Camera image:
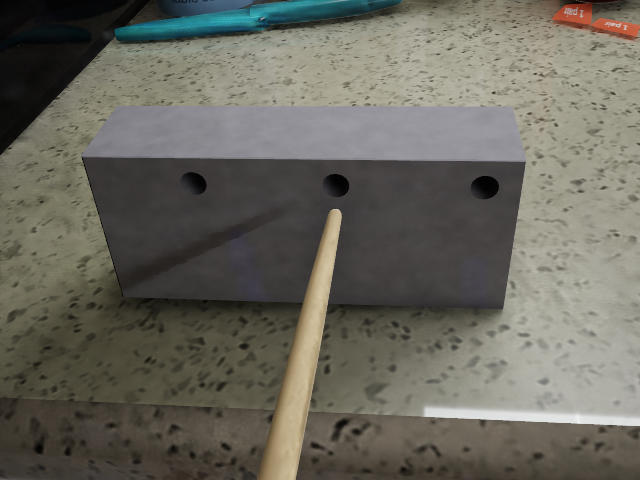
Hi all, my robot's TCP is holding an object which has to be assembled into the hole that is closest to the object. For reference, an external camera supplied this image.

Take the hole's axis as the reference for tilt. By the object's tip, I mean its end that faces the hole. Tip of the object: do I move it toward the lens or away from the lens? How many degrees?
Toward the lens, 4°
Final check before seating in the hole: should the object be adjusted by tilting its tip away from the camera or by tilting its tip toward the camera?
It should be adjusted by tilting its tip 4° toward the camera.
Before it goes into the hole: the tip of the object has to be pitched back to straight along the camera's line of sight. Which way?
Toward the lens
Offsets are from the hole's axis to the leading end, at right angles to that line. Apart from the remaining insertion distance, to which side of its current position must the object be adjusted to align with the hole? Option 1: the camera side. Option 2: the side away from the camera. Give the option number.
2
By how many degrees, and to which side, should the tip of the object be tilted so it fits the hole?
2° to the left
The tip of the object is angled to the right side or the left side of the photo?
It is angled to the right side.
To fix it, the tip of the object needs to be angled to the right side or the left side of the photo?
It needs to be angled to the left side.
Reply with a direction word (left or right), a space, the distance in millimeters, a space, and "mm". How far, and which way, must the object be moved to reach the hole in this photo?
left 1.1 mm
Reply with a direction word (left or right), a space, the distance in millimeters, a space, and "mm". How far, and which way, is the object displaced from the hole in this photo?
right 1.1 mm
